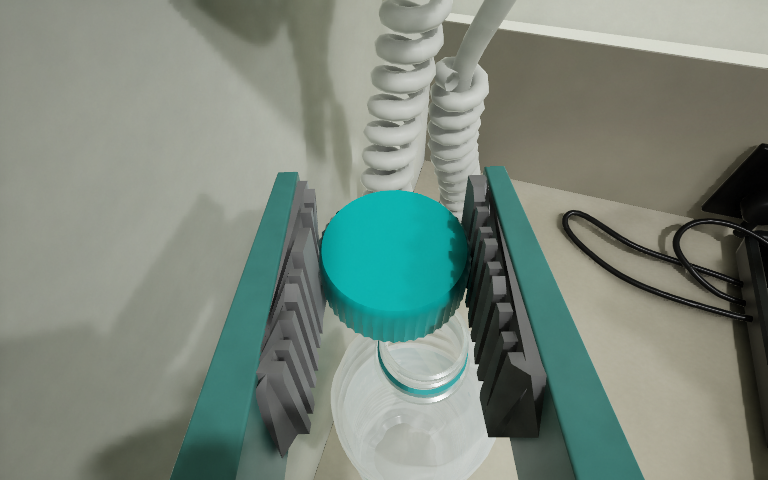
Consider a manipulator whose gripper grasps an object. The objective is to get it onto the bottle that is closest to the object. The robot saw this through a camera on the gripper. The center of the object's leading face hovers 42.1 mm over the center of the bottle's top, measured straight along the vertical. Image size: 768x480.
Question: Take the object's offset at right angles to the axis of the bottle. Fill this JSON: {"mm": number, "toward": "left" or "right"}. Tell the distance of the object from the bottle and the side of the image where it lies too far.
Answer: {"mm": 9.0, "toward": "left"}
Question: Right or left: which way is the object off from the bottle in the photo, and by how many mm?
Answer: Left, 9.0 mm
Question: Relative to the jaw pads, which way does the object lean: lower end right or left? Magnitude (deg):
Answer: 0°
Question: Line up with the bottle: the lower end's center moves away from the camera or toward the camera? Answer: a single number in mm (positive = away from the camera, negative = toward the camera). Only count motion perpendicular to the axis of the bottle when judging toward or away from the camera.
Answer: 3.4
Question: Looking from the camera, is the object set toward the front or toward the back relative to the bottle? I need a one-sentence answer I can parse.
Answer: It is set toward the front.
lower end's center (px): (394, 274)
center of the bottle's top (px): (424, 335)
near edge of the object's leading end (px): (387, 342)
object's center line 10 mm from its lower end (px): (394, 250)
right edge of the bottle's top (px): (470, 339)
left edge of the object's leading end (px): (324, 269)
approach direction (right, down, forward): [0.02, 0.57, 0.82]
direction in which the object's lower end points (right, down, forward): [0.02, 0.57, 0.82]
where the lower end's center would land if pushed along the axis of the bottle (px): (394, 343)
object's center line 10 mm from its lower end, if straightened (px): (393, 250)
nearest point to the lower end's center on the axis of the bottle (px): (434, 264)
